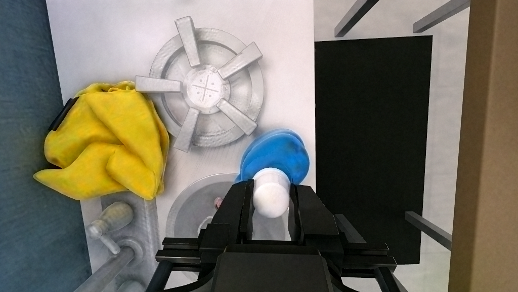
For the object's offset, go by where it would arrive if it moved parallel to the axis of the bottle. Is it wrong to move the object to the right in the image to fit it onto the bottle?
No

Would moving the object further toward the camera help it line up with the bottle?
Yes

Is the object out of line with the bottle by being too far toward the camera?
No

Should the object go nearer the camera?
Yes
